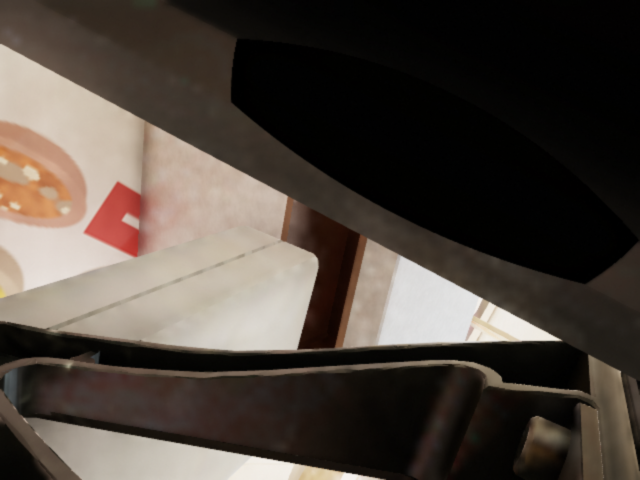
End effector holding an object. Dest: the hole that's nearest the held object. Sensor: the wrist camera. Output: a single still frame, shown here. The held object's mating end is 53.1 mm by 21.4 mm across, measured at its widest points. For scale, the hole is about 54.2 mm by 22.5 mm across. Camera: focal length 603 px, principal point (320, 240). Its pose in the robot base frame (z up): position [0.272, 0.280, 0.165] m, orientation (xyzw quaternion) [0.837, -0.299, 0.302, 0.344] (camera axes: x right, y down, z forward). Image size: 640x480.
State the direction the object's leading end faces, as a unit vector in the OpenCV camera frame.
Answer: [0.44, -0.20, 0.88]

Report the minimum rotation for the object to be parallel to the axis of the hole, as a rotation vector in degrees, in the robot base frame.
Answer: [-10, -13, 6]

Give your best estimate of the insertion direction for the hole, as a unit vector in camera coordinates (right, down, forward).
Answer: [0.68, -0.19, 0.71]

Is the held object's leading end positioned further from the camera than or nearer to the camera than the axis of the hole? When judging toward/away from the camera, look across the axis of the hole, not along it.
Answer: Further

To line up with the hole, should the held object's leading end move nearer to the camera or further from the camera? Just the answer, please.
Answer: Nearer

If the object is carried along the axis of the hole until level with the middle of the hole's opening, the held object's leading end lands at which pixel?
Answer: (299, 317)

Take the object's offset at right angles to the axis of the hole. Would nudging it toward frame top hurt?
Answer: No

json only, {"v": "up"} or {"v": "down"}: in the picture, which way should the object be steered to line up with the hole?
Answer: {"v": "up"}

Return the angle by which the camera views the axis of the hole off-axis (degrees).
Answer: 48

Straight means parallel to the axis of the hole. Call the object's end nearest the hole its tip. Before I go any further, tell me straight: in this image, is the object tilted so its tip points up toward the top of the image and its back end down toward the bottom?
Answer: Yes

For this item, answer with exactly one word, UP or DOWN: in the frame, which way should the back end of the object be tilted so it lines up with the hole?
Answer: UP

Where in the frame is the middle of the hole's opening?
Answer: (308, 300)

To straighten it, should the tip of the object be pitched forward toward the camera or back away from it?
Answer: The tip should be pitched forward toward the camera.

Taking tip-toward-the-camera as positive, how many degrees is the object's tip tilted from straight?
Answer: -16 degrees

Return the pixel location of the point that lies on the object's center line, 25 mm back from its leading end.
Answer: (203, 370)
